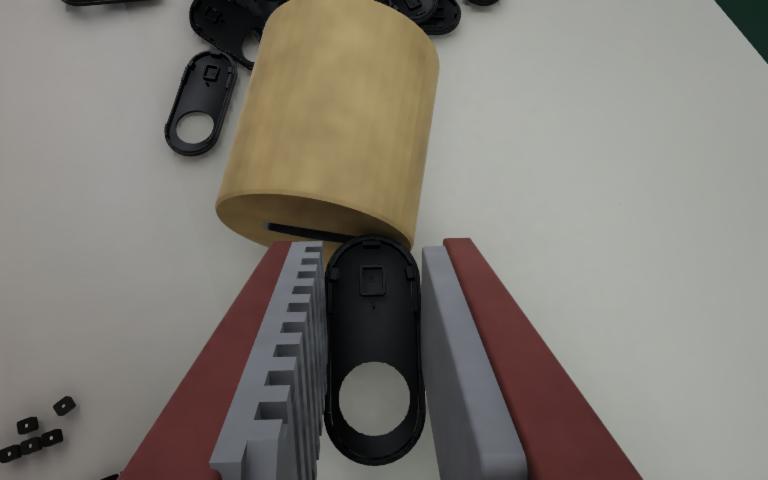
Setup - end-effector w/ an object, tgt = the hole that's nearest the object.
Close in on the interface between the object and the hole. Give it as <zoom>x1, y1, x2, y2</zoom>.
<zoom>190, 140, 530, 480</zoom>
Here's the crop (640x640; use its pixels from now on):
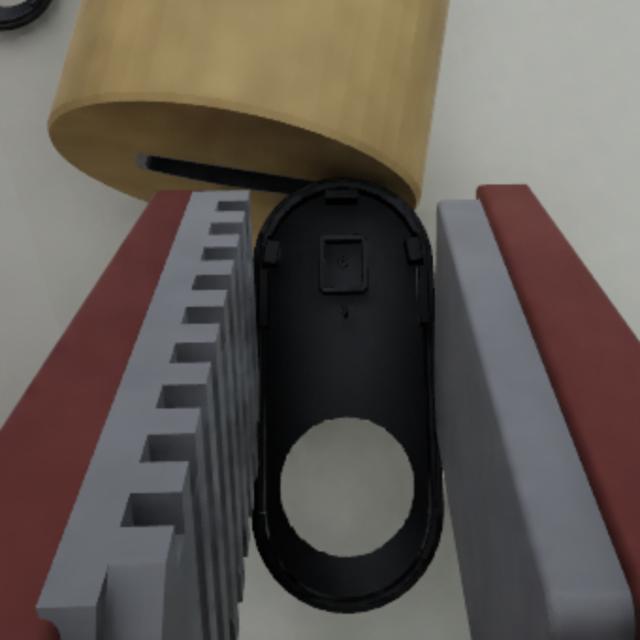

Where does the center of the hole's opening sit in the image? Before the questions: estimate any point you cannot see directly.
[235, 178]

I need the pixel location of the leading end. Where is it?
[341, 177]

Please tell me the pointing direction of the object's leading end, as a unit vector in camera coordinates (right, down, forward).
[-0.02, -0.97, 0.26]

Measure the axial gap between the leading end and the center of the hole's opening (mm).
0.2 mm

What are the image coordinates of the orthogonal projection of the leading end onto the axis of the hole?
[234, 180]

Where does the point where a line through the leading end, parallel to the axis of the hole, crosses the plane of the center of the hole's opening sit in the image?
[342, 174]

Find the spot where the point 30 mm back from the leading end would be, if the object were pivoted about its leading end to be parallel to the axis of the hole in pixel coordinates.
[272, 570]

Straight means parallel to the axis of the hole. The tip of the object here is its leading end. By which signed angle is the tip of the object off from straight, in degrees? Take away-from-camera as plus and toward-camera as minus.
-2°

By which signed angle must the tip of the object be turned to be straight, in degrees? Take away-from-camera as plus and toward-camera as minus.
+2°

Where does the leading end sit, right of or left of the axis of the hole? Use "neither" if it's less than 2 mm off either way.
right

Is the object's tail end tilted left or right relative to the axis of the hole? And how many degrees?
right, 11 degrees

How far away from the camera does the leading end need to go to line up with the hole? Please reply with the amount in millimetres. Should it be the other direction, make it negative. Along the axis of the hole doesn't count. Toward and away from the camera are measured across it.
6.4

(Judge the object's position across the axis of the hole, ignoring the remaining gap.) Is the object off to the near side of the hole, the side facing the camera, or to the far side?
near

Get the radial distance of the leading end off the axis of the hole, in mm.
10.8 mm
